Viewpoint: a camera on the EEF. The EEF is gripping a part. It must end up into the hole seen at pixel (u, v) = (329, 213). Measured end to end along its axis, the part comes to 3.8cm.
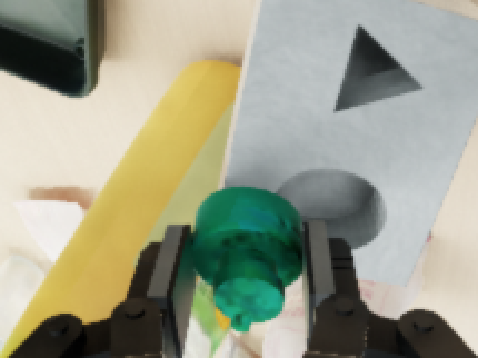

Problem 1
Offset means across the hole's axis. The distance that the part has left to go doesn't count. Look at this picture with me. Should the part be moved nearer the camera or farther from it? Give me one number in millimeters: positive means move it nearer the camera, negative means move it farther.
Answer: -3 mm

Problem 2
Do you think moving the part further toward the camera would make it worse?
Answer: Yes

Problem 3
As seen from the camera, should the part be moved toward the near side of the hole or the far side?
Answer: far

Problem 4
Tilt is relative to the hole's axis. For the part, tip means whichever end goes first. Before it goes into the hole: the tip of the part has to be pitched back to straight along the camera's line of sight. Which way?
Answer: Away from the lens

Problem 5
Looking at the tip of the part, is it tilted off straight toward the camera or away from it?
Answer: Toward

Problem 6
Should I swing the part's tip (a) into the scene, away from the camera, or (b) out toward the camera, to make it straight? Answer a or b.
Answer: a

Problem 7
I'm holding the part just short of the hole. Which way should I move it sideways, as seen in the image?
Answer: Right.
